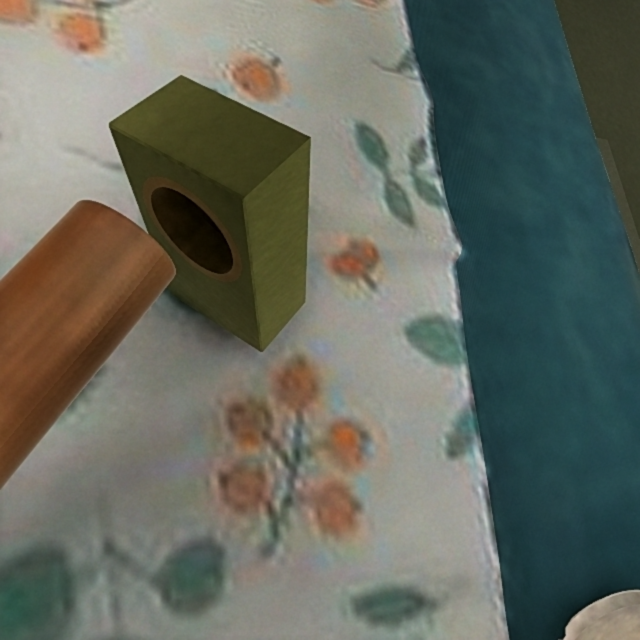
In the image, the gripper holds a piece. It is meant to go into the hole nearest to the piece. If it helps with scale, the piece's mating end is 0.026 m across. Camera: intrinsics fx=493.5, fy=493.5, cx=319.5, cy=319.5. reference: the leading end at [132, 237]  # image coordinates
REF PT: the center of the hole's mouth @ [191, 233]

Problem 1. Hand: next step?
Swing the piece's rear end 8° up in the image, pivoting on its leading end. Move the piece 8.5 mm down in the image and 14.1 mm away from the camera. Then guide it straight in.

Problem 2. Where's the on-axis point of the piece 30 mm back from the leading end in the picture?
[41, 341]

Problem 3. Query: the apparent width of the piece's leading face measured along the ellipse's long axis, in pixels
119 px

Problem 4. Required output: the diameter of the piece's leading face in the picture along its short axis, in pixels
35 px

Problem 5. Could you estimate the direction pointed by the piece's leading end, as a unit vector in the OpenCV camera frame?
[0.48, -0.78, 0.40]

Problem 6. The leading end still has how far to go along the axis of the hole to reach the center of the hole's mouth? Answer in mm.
18.5 mm

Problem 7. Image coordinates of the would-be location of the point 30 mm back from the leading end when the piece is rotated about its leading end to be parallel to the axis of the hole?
[24, 327]

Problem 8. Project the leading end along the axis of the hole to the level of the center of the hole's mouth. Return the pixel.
[186, 192]

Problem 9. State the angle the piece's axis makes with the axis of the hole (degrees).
8°
